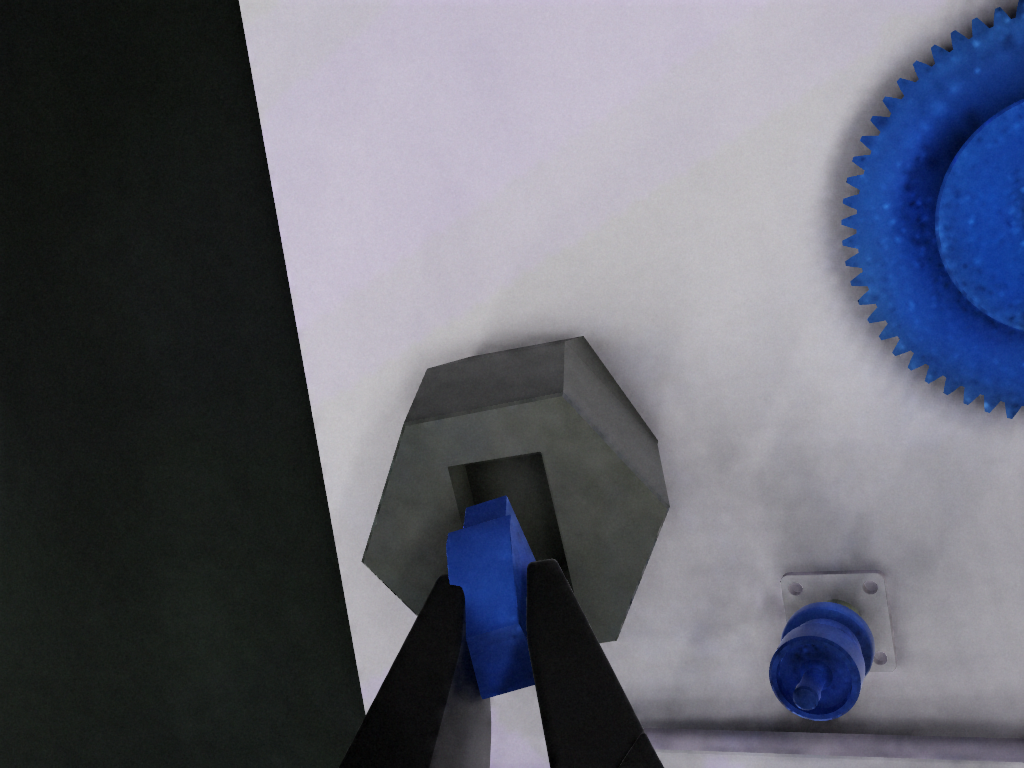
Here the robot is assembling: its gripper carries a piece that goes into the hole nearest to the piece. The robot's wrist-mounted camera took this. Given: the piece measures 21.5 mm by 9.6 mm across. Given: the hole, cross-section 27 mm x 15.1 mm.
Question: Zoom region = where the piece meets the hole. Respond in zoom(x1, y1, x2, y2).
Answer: zoom(340, 340, 720, 720)
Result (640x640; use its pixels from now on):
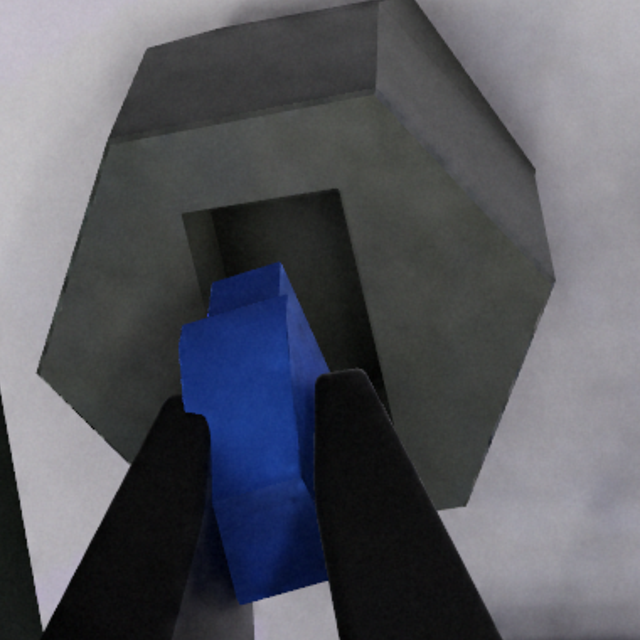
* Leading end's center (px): (284, 356)
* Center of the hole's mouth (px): (291, 330)
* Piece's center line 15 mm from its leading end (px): (277, 454)
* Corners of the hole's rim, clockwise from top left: (180, 213), (339, 184), (398, 443), (244, 469)
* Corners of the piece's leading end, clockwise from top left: (211, 282), (280, 259), (355, 429), (288, 449)
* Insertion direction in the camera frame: [0.05, -0.30, 0.95]
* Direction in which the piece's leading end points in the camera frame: [0.04, -0.40, 0.92]
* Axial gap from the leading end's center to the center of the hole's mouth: 0.88 cm
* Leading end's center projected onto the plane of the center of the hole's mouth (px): (290, 315)
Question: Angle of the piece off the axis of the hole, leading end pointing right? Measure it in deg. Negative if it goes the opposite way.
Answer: -2
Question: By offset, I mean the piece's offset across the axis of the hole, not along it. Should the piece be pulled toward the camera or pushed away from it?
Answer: pushed
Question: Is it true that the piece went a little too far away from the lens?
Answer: No
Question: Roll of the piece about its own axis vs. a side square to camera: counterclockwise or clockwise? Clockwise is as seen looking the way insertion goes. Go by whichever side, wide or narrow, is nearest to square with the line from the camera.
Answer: Counterclockwise
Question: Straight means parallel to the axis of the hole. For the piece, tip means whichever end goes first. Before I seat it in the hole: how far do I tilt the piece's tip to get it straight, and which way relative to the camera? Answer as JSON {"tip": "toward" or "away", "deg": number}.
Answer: {"tip": "away", "deg": 6}
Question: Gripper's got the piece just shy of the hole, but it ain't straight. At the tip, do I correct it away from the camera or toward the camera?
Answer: Away
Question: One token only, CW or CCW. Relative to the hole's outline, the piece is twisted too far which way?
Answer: CCW
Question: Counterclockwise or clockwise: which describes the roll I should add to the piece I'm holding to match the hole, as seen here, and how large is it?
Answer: Clockwise, 9°.
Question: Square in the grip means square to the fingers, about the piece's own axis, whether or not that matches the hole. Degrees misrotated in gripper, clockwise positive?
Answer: -10°
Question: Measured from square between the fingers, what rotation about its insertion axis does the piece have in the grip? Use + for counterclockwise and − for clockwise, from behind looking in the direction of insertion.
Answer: 10°
